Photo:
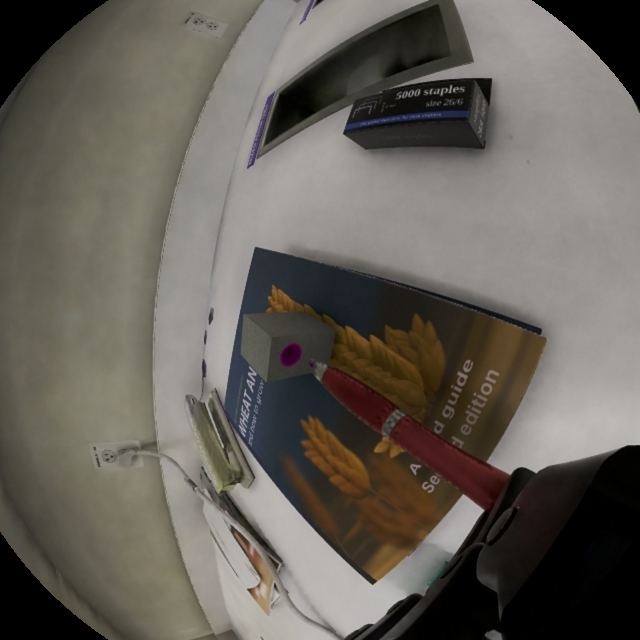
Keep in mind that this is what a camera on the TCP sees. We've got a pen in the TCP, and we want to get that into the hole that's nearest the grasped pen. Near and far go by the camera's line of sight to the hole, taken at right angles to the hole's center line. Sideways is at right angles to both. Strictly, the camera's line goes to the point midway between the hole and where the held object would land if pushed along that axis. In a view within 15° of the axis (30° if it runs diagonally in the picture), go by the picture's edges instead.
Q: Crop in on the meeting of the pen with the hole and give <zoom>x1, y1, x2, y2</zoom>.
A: <zoom>270, 310, 380, 420</zoom>
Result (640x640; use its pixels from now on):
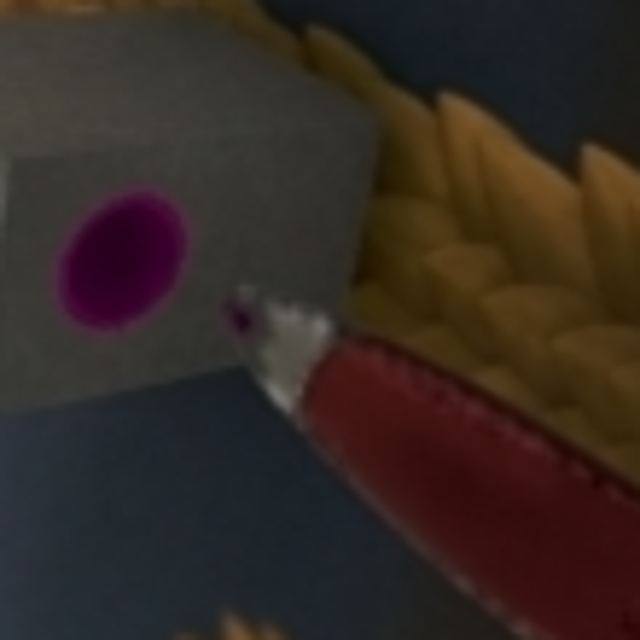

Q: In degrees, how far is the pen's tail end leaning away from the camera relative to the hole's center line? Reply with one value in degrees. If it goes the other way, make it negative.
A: -4

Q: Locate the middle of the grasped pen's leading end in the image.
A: (238,304)

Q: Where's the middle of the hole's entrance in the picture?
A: (123,263)

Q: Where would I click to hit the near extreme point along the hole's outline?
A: (85,234)

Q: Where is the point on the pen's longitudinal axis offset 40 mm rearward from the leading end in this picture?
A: (571,553)

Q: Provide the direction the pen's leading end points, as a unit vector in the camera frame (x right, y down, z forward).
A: [-0.58, -0.31, 0.75]

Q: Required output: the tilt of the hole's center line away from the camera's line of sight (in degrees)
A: 44°

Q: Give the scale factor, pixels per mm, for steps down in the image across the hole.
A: 11.1

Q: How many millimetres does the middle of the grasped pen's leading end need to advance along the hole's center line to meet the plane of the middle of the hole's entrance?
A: 13.4 mm

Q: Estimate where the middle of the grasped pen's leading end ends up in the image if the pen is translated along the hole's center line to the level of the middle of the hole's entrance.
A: (151,238)
